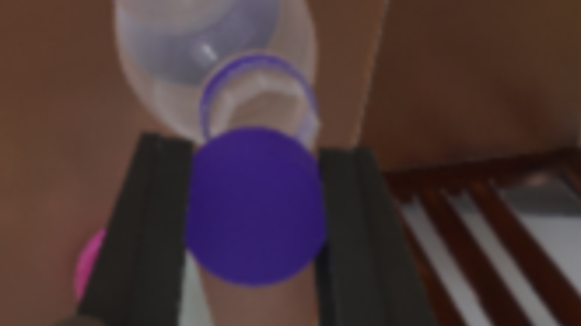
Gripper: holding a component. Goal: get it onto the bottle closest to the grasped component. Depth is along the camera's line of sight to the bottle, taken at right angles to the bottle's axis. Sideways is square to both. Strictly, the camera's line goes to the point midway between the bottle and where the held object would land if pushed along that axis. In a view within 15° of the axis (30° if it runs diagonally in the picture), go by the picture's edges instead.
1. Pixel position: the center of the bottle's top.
(269,133)

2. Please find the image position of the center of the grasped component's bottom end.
(253,192)

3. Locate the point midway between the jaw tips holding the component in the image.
(253,185)

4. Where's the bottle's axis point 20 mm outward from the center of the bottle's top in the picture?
(291,174)

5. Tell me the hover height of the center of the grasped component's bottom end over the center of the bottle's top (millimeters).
21.5

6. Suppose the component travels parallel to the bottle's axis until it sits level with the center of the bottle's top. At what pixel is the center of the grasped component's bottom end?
(232,146)

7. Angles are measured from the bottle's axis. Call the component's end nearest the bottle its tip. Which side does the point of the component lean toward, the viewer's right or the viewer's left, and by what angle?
The viewer's right, 12°

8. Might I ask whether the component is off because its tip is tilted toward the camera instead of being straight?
No

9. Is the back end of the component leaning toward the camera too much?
Yes

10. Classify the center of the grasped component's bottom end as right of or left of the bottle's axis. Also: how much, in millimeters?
9.6 mm left
